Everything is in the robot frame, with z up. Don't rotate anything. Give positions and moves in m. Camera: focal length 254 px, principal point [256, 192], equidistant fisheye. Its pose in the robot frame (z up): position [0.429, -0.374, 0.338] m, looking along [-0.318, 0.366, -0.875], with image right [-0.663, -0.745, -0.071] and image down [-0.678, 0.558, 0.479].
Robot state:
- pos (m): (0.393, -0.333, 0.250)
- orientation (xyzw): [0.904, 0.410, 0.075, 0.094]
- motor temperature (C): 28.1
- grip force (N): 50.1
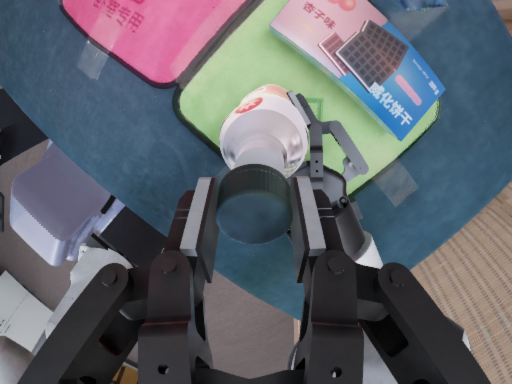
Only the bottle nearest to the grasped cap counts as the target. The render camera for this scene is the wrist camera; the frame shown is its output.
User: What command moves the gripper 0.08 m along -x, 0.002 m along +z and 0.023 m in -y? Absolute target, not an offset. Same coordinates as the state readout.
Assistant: (0.313, -0.356, 0.252)
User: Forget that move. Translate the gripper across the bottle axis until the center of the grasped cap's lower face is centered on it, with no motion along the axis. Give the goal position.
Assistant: (0.392, -0.333, 0.250)
